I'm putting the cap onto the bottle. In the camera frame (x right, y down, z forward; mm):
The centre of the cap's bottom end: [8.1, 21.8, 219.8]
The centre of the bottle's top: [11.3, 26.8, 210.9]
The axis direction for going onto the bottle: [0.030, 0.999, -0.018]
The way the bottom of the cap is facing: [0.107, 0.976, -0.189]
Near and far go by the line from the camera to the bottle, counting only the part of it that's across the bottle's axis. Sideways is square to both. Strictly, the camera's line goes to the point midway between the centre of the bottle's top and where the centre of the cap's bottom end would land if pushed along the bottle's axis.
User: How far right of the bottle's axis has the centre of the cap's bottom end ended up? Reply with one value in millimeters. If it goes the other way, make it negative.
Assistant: -3
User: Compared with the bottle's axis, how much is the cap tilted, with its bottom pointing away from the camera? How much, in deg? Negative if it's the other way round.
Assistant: -9.7
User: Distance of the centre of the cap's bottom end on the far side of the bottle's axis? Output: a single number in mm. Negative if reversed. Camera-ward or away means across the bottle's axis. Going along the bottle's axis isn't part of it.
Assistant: +9
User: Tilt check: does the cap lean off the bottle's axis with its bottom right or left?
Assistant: Right
